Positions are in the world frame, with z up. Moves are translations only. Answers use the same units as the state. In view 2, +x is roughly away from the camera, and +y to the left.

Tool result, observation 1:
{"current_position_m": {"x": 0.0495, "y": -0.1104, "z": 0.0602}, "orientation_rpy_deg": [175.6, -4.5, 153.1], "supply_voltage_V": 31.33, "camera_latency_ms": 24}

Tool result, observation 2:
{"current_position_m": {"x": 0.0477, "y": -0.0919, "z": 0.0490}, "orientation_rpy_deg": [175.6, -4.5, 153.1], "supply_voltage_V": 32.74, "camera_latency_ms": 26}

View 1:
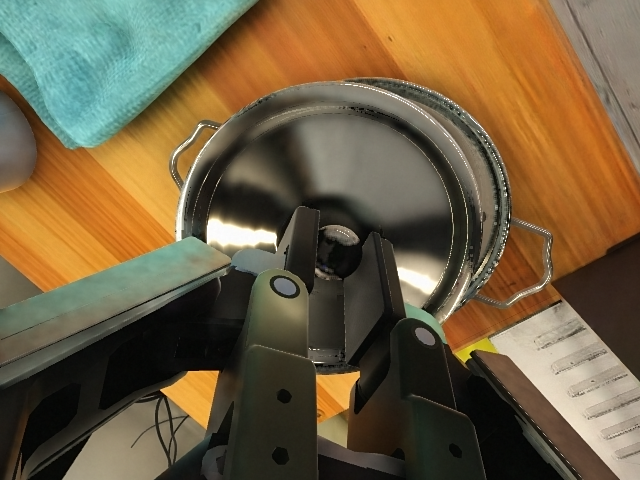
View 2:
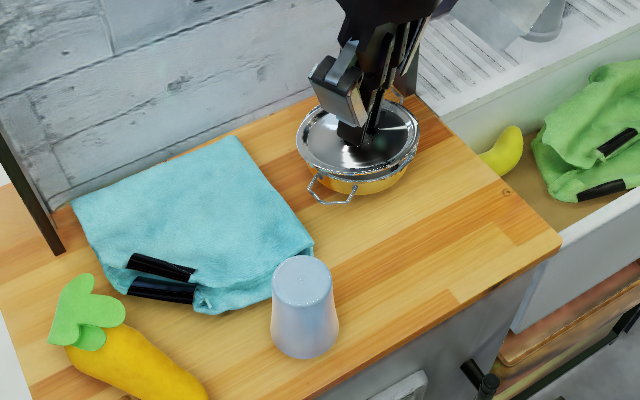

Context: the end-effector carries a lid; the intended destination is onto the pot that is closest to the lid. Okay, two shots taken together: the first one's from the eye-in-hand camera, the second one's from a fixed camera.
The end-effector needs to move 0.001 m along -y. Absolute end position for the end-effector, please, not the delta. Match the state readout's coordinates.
{"x": 0.0477, "y": -0.0929, "z": 0.0490}
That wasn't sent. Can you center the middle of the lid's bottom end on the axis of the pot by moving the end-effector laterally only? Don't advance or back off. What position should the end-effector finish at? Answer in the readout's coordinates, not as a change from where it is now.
{"x": 0.0589, "y": -0.0924, "z": 0.0490}
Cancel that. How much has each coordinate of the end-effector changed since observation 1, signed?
{"x": -0.0018, "y": 0.0185, "z": -0.0112}
